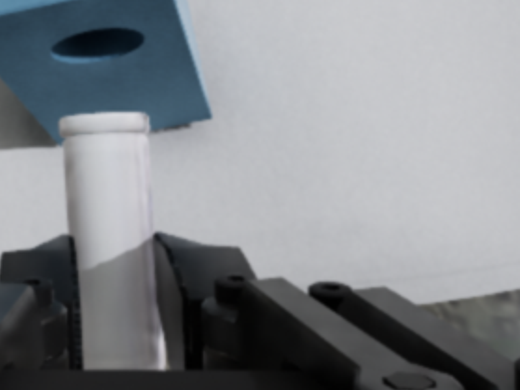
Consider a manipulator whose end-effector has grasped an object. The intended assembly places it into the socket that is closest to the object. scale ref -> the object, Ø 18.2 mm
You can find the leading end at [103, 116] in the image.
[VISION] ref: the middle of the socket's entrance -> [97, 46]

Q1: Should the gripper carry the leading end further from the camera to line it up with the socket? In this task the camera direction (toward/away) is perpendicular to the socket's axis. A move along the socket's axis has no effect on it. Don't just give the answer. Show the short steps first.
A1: Leading end at [103, 116], socket at [97, 46]
Gap along the axis ≈ 13.0 mm
Pushed straight in, it lands at [92, 56]
Its miss has a component of 9.8 px further from the camera
Scale that way ≈ 1.59 px/mm
Offset = 9.8 / 1.59 = 6.2 mm
=> no
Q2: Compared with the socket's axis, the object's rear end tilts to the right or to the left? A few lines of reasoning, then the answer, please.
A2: Leading end at [103, 116]
30 mm back along its center line: [113, 269]
If it were straight, that would be at [129, 266]
The difference has a component of 15.8 px to the left
At about 5.14 px/mm, that's 15.8 / 5.14 = 3.1 mm
Its rear end leans asin(3.1 / 30) = 6° that way, so its leading end points to the right
=> left
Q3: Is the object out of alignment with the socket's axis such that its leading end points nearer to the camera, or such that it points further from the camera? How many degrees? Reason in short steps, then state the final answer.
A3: If it were straight, the object would be seen about 74° from end-on
It's seen about 85° from end-on
Its rear end leans 85 - 74 = 11° further from the camera, so its leading end points nearer to the camera
=> 11 deg nearer
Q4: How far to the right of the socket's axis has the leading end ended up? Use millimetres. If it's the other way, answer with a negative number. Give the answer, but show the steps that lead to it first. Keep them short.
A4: Leading end at [103, 116], socket at [97, 46]
Gap along the axis ≈ 13.0 mm
Pushed straight in, it lands at [92, 56]
Its miss has a component of 6.2 px to the left
Scale that way ≈ 4.87 px/mm
Offset = 6.2 / 4.87 = 1.3 mm
=> -1.3
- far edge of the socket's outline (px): [99, 61]
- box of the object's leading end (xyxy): [58, 112, 148, 120]
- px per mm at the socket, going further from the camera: 1.6
